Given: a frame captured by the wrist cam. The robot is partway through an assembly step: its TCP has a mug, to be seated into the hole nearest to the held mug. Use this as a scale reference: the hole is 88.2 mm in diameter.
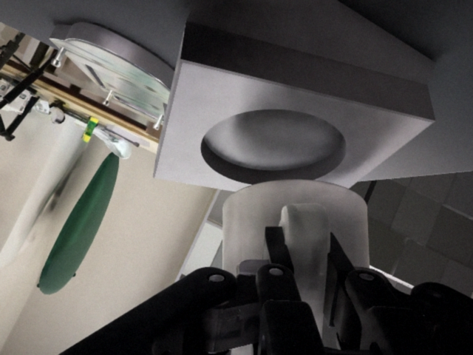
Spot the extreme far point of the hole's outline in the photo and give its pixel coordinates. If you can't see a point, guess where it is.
[273, 186]
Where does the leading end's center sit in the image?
[292, 210]
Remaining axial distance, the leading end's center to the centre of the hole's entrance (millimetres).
32.1 mm
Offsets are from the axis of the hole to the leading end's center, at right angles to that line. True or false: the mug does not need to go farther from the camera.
True
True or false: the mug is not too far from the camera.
False
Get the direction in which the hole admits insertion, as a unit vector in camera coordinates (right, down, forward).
[0.05, -0.88, 0.46]
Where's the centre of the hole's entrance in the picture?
[272, 153]
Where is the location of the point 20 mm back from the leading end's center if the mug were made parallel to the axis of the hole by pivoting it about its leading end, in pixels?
[293, 242]
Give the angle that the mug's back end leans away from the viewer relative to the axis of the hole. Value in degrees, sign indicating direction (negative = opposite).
1
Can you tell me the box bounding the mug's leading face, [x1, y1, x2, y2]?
[223, 177, 366, 233]
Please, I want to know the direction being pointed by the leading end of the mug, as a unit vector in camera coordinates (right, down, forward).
[0.05, -0.89, 0.45]
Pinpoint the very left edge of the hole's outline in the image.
[201, 154]
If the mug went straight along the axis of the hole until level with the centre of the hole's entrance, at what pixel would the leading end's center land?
[292, 163]
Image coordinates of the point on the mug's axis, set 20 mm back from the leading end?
[293, 242]
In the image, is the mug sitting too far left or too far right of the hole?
Right
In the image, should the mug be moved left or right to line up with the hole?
Left
